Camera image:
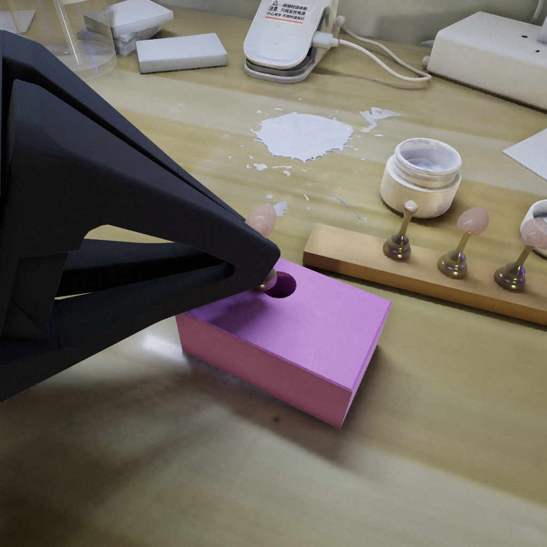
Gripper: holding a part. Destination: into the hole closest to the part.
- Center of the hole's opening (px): [278, 284]
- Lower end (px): [259, 279]
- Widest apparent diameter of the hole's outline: 36 px
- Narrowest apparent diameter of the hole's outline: 27 px
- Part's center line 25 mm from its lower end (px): [259, 220]
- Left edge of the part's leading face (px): [242, 278]
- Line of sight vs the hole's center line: 42 degrees
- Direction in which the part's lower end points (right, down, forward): [-0.02, 0.68, 0.73]
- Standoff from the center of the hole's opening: 0.3 mm
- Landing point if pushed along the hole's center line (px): [259, 279]
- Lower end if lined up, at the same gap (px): [278, 283]
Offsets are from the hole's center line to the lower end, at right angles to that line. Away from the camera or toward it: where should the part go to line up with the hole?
Toward it
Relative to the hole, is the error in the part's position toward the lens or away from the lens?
Away from the lens
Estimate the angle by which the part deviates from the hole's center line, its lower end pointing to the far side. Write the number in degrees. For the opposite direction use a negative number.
1
